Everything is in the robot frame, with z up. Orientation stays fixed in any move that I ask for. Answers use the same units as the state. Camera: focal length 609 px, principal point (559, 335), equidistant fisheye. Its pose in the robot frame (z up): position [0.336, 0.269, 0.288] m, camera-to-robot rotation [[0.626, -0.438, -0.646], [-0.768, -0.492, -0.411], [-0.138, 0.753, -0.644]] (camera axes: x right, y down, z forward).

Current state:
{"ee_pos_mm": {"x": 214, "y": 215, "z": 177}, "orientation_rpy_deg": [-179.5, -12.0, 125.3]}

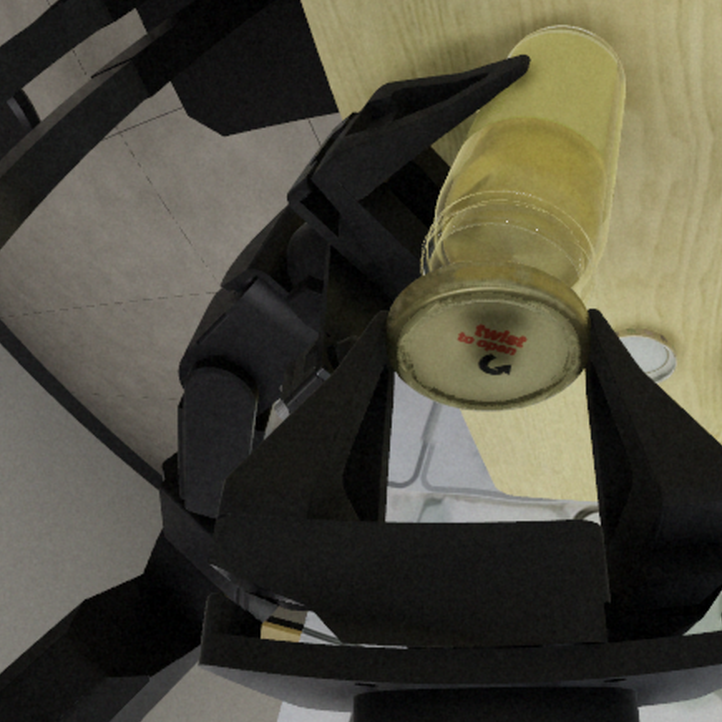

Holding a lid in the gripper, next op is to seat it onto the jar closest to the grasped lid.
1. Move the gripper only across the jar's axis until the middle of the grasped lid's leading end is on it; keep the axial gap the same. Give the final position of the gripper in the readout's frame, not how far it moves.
{"x": 216, "y": 216, "z": 177}
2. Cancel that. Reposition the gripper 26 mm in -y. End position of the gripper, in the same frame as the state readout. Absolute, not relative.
{"x": 214, "y": 189, "z": 177}
